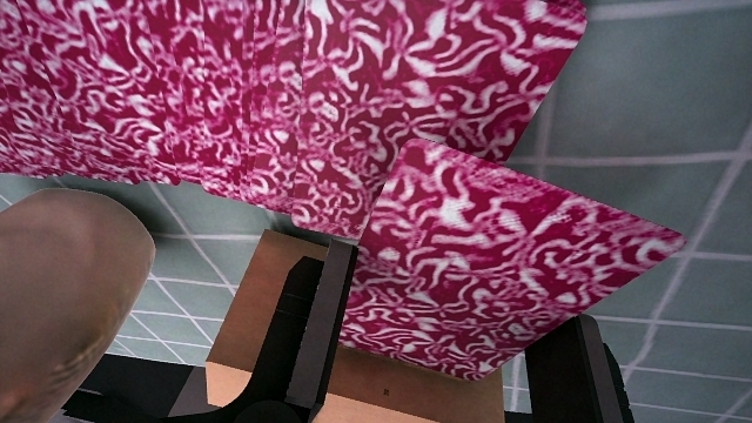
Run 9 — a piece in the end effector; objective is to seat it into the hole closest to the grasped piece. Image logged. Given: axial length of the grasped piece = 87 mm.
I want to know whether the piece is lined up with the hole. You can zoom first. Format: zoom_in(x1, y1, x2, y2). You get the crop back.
zoom_in(250, 13, 660, 423)
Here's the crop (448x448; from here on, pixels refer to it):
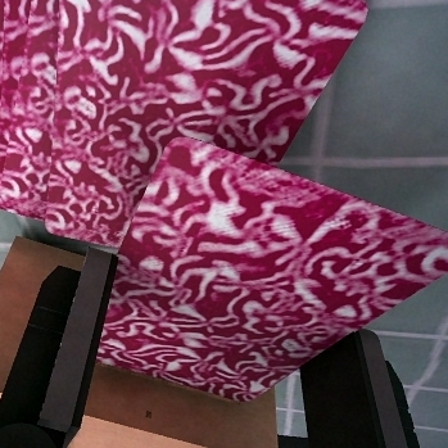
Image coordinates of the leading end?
[161, 379]
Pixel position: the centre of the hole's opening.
[153, 376]
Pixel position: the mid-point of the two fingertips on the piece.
[218, 317]
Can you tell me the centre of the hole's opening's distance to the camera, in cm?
14.6 cm
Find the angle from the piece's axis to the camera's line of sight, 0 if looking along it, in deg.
28°
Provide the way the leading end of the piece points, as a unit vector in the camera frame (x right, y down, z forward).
[-0.29, 0.62, 0.73]
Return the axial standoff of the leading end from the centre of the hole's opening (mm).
2.8 mm
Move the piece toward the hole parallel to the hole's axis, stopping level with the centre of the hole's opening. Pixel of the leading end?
[158, 382]
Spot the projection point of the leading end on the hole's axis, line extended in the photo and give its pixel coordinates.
[156, 373]
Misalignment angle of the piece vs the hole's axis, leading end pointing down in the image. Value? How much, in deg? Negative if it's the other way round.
0
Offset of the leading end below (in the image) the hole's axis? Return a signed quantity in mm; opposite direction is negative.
1.6
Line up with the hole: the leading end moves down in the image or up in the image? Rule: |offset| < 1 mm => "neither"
Up
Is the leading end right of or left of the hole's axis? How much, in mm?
Right, 1.4 mm
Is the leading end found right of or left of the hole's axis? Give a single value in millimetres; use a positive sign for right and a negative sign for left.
1.4
